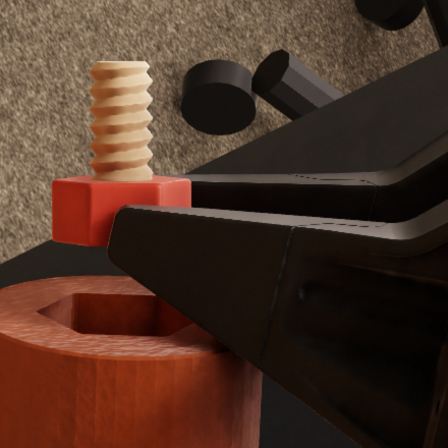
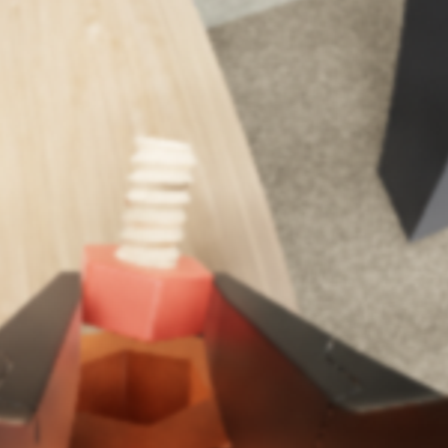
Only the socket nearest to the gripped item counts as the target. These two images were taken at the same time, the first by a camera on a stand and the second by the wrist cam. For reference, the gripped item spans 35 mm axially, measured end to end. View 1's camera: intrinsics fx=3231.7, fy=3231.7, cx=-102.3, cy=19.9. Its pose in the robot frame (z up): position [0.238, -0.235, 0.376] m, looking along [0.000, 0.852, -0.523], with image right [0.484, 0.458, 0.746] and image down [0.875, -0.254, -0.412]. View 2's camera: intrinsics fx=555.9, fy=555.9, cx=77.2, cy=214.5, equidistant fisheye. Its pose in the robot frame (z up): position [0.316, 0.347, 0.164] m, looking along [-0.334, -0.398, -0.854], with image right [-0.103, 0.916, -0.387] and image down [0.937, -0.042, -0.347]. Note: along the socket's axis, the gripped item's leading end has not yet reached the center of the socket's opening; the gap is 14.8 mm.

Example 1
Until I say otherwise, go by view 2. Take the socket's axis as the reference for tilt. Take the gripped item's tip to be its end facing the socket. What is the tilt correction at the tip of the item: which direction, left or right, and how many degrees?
Right, 10°

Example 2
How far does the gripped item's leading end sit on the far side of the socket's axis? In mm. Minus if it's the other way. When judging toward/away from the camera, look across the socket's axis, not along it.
0.2

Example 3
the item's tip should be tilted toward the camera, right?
no
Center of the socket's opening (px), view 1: (119, 314)
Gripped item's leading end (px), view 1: (121, 241)
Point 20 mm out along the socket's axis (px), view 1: (123, 215)
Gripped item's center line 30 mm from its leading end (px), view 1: (120, 88)
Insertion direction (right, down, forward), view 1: [-0.03, 0.98, 0.20]
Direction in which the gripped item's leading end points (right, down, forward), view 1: [0.01, 1.00, 0.02]
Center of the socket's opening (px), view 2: (134, 383)
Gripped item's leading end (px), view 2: (136, 317)
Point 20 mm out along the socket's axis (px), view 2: (135, 293)
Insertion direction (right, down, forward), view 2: [0.03, 0.98, 0.20]
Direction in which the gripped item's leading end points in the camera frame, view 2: [-0.14, 0.98, 0.16]
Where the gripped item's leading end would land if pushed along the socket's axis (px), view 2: (135, 382)
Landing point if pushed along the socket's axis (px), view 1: (118, 314)
